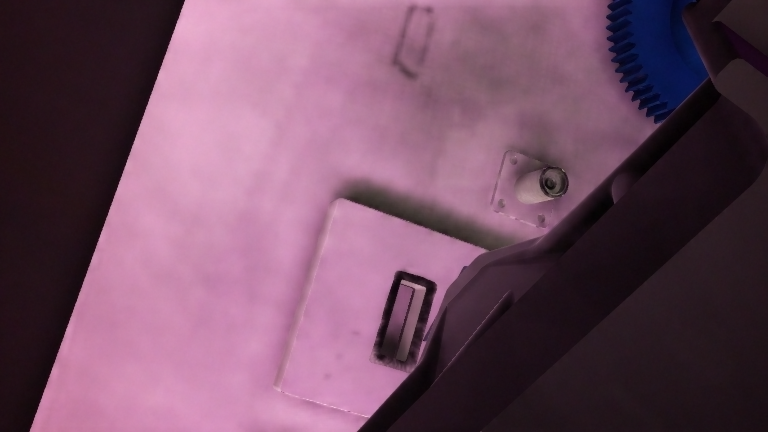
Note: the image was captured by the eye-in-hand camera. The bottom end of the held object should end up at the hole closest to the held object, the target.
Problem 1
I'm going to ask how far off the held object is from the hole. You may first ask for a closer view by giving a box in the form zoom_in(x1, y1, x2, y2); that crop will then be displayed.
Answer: zoom_in(350, 200, 520, 370)
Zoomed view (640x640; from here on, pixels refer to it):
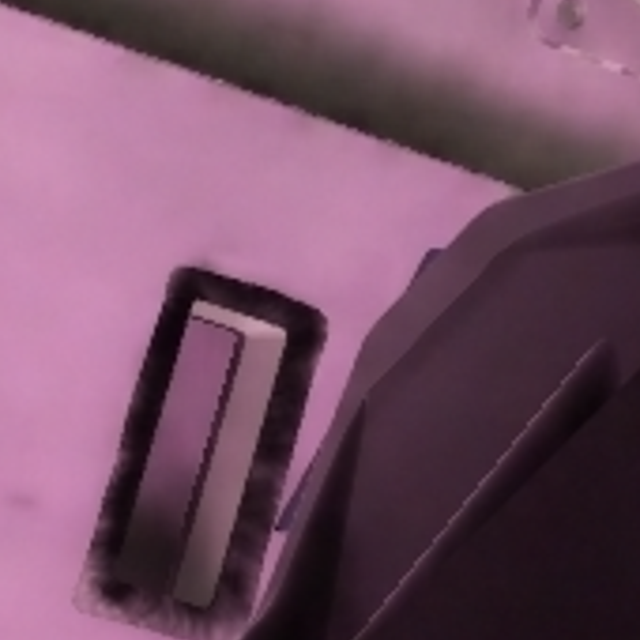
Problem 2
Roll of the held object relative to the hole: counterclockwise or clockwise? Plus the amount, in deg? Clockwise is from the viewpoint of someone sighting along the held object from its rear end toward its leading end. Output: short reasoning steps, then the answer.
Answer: Across its leading end, its midline runs from (318, 557) to (473, 275)
Matched to the hole, that would run from (350, 572) to (442, 260)
So it's rolled about 13° clockwise
Answer: clockwise, 13°
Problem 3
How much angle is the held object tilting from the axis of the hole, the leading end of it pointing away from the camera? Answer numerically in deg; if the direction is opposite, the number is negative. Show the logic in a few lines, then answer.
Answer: If it were straight, the held object would be seen about 23° from end-on
It's seen about 20° from end-on
Its rear end leans 23 - 20 = 3° toward the camera, so its leading end points away from the camera
Answer: +3
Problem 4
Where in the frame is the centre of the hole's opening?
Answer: (203, 453)
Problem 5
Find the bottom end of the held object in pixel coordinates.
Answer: (397, 415)
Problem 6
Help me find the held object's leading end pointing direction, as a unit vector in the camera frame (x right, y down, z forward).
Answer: [-0.27, 0.07, 0.96]
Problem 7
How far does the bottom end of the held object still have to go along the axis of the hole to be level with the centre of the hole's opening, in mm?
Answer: 33.2 mm
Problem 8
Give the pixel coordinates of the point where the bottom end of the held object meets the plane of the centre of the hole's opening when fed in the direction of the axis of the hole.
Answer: (202, 412)
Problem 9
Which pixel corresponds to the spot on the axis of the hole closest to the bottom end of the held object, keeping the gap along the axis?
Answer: (398, 462)
